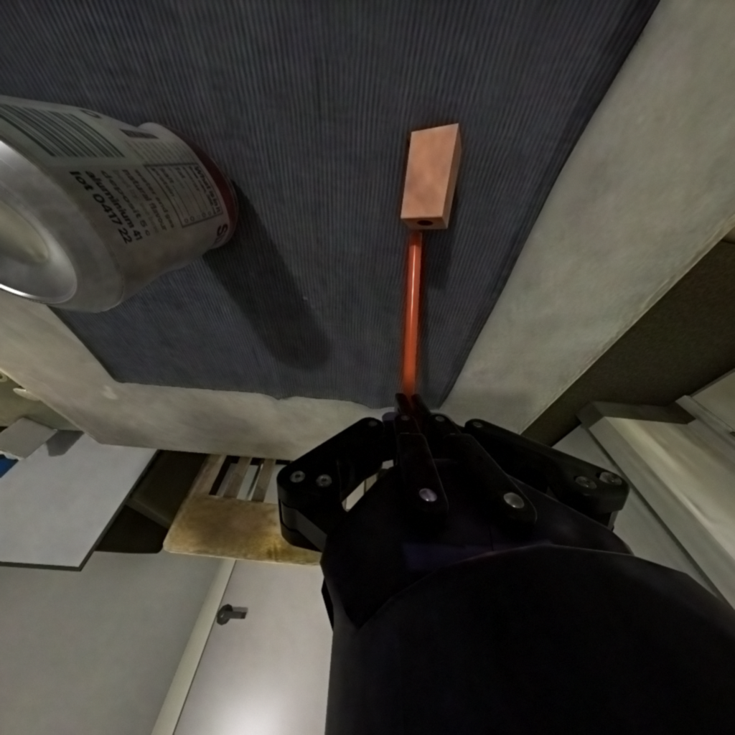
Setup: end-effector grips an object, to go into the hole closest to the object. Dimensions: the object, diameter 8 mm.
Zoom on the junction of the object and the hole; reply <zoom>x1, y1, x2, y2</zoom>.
<zoom>360, 180, 460, 280</zoom>
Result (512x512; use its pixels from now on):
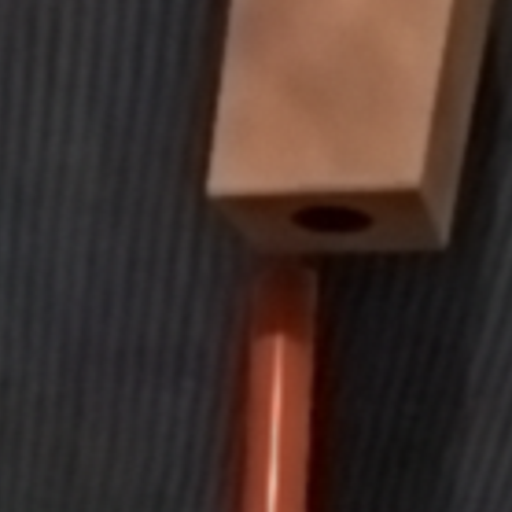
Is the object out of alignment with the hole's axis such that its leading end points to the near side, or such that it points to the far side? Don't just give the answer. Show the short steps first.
If it were straight, the object would be seen about 76° from end-on
It's seen about 67° from end-on
Its rear end leans 76 - 67 = 9° to the near side, so its leading end points to the far side
So: Far side
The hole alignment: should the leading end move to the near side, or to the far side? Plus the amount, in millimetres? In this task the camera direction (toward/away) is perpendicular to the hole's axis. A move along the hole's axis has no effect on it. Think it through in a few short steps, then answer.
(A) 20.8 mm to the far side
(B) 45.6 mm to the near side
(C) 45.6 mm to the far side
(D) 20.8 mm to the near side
Leading end at [285, 280], hole at [331, 220]
Gap along the axis ≈ 1.3 mm
Pushed straight in, it lands at [286, 269]
Its miss has a component of 51.5 px to the far side
Scale that way ≈ 2.48 px/mm
Offset = 51.5 / 2.48 = 20.8 mm
So: D
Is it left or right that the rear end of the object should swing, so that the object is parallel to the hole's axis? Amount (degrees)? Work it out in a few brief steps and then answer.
Leading end at [285, 280]
20 mm back along its center line: [277, 439]
If it were straight, that would be at [260, 445]
The difference has a component of 16.3 px right
At about 7.51 px/mm, that's 16.3 / 7.51 = 2.2 mm
Its rear end leans asin(2.2 / 20) = 6° that way, so its leading end points left
So: 6° left
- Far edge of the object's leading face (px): [283, 294]
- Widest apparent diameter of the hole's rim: 84 px
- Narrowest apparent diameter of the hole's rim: 27 px
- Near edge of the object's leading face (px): [286, 265]
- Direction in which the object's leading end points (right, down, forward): [0.03, -0.99, -0.12]
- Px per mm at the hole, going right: 9.0
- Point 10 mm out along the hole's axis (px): [316, 318]
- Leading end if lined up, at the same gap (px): [329, 233]
